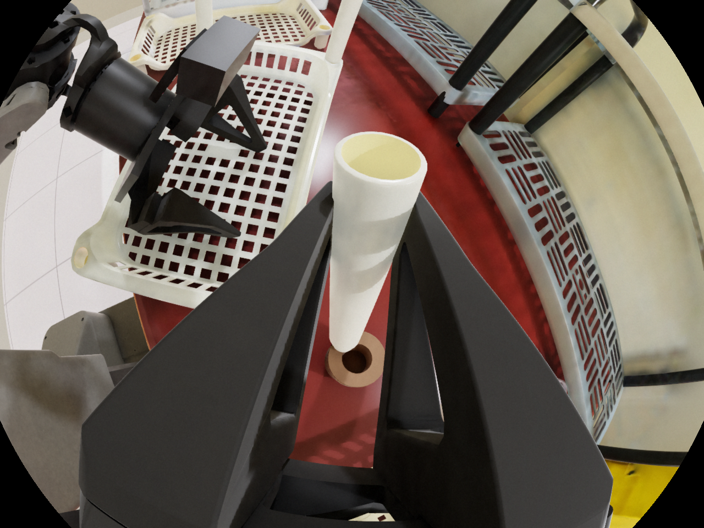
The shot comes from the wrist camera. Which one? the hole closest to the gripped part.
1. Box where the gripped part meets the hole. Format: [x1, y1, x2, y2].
[310, 290, 420, 400]
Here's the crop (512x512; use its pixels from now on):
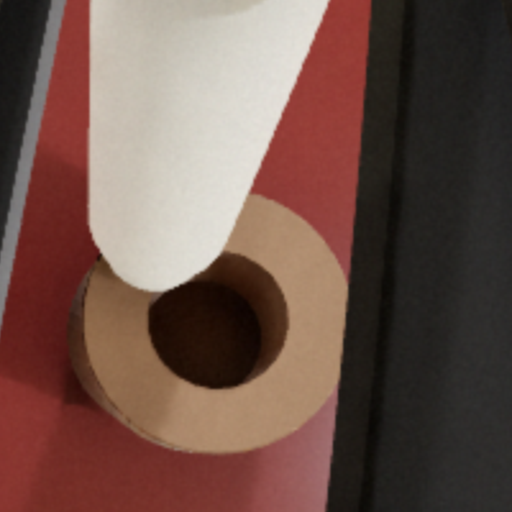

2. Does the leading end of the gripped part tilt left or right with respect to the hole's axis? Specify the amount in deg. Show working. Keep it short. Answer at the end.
Leading end at (154, 241)
50 mm back along its center line: (179, 120)
If it were straight, that would be at (171, 165)
The difference has a component of 8.5 px right
At about 9.43 px/mm, that's 8.5 / 9.43 = 0.9 mm
Its back end leans asin(0.9 / 50) = 1° that way, so its leading end points left
=> 1° left

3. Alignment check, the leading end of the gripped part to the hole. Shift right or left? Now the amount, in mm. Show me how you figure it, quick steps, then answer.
Leading end at (154, 241), hole at (218, 319)
Gap along the axis ≈ 2.1 mm
Pushed straight in, it lands at (153, 243)
Its miss has a component of 64.6 px left
Scale that way ≈ 6.91 px/mm
Offset = 64.6 / 6.91 = 9.3 mm
=> 9.3 mm right

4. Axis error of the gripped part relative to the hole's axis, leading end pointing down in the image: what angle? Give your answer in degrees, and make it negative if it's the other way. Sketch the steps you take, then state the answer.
Leading end at (154, 241)
50 mm back along its center line: (179, 120)
If it were straight, that would be at (171, 165)
The difference has a component of 45.7 px up in the image
At about 9.1 px/mm, that's 45.7 / 9.1 = 5.0 mm
Its back end leans asin(5.0 / 50) = 6° that way, so its leading end points down in the image
=> 6

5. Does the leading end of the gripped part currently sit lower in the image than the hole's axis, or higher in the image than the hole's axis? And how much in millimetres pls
11.2 mm higher

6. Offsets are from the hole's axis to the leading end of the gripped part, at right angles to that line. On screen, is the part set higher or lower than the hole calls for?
higher
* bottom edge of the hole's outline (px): (218, 389)
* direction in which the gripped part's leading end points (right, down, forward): [-0.08, 0.53, 0.85]
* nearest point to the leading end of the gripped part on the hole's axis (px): (219, 318)
